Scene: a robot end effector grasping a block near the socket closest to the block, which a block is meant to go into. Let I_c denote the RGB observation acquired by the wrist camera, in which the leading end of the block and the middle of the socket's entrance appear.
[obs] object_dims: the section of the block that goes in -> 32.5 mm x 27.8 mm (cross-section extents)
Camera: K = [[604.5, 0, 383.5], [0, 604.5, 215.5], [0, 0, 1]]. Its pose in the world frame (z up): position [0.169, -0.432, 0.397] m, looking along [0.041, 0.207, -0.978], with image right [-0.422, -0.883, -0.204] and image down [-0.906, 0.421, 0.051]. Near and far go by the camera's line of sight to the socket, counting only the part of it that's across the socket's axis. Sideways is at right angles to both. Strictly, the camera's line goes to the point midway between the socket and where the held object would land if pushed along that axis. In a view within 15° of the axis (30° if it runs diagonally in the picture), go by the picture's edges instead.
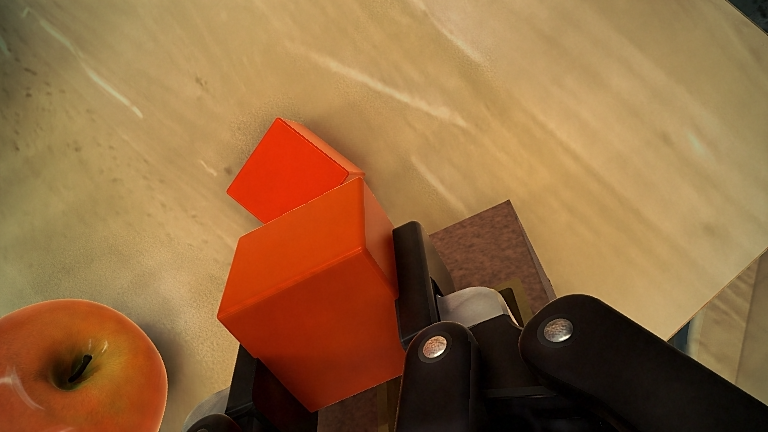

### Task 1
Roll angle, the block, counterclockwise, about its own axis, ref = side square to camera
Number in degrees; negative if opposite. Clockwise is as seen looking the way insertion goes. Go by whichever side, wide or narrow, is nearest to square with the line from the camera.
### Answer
-24

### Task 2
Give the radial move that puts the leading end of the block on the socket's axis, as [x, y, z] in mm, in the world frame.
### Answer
[2.0, -13.4, -3.1]

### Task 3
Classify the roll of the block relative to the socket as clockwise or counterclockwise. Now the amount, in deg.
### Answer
1° counterclockwise

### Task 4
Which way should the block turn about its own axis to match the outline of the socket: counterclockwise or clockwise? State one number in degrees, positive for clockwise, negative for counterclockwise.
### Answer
1

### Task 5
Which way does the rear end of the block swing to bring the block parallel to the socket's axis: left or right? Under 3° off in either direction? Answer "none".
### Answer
none

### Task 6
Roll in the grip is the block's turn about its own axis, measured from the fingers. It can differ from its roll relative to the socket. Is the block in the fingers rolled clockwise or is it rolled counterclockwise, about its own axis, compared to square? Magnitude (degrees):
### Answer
1° counterclockwise

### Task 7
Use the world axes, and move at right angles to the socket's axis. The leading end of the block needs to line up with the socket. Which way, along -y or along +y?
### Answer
-y

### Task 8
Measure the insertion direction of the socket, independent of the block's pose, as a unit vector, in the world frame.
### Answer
[-0.84, 0.00, -0.54]
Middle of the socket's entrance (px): [454, 357]
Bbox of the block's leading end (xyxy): [307, 277, 442, 417]
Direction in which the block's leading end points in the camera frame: [0.48, 0.74, 0.48]
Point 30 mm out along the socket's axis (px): [398, 273]
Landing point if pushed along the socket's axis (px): [406, 389]
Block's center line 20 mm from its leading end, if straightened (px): [326, 283]
